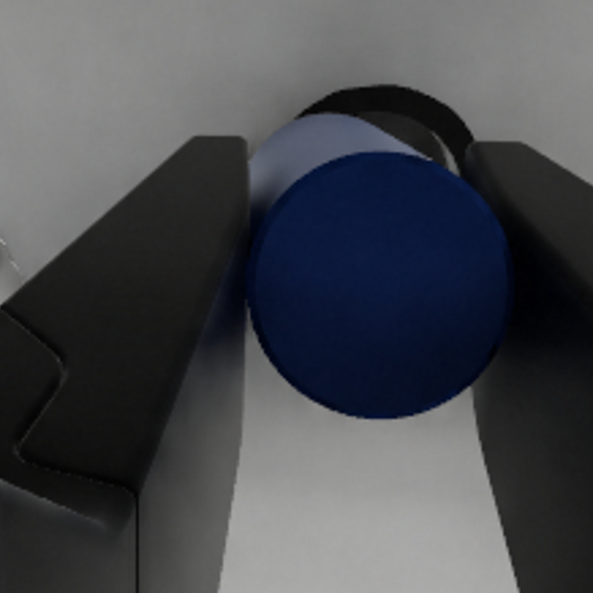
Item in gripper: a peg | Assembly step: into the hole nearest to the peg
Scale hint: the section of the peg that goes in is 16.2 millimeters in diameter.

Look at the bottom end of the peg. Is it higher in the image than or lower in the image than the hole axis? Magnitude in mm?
Higher, 0.8 mm
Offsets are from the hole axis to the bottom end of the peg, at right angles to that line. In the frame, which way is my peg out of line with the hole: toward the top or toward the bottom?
top
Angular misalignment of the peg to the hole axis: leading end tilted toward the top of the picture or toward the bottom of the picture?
Down
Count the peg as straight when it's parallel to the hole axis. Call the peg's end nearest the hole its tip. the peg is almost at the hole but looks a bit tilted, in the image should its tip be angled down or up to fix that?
its tip should be angled up.
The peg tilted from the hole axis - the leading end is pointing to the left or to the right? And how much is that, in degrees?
Right, 2°
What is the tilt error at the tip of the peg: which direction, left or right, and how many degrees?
Right, 2°
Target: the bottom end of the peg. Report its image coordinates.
[328, 200]
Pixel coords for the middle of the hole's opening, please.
[374, 200]
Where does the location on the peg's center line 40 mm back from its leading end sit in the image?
[366, 259]
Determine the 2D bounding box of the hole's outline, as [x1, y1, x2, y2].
[285, 111, 464, 288]
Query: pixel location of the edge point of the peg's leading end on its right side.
[415, 199]
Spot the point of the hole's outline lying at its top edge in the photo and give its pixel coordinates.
[375, 110]
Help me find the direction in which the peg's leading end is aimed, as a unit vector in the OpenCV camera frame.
[-0.01, 0.01, 1.00]
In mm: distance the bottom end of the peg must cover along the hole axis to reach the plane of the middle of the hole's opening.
Hard to tell when looking along the axis: roughly 0 to 14 mm. A side view would help.
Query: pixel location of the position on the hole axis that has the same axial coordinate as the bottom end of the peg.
[380, 208]
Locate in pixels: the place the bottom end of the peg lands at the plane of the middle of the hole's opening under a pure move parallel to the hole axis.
[324, 192]
